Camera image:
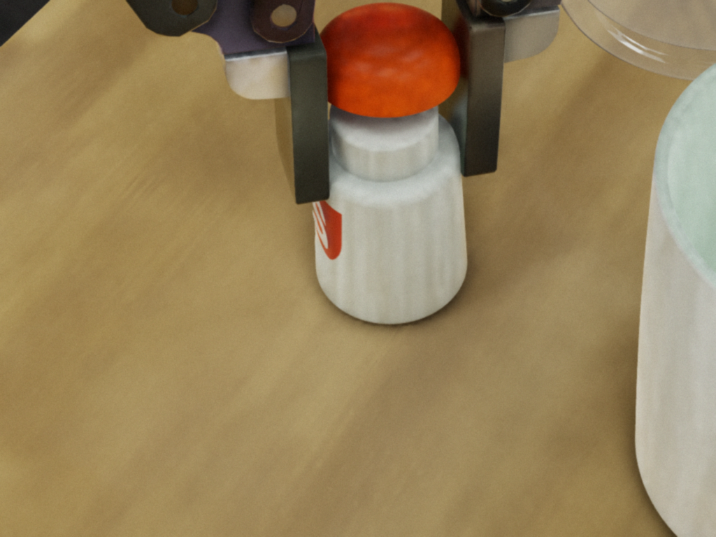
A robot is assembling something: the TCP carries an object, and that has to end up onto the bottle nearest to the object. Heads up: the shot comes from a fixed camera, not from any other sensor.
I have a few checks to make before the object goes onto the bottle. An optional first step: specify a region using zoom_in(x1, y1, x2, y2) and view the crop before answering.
zoom_in(290, 0, 520, 230)
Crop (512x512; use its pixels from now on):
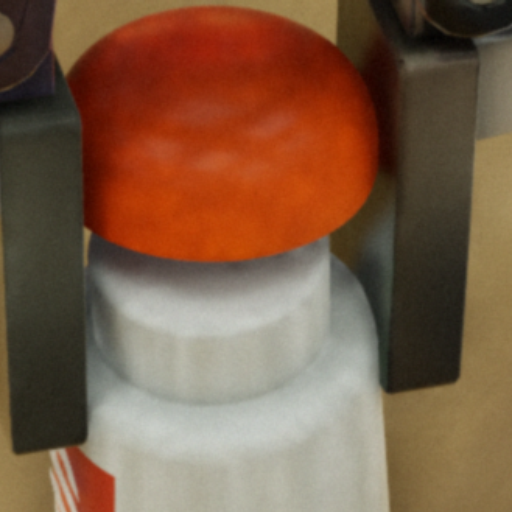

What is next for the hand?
Tilt the object's upper end 2.2° left and 9.4° closer to the camera, pivoting on its bottom. Move the object 1 mm left and 5 mm closer to the camera. Then guide it straight on.
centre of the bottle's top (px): [207, 243]
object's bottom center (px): [212, 168]
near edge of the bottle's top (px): [211, 332]
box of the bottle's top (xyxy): [88, 159, 327, 330]
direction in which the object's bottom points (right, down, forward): [0.01, 0.74, 0.67]
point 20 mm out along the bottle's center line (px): [199, 77]
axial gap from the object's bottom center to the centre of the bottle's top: 5 mm
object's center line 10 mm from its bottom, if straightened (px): [208, 85]
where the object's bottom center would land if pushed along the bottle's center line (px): [214, 205]
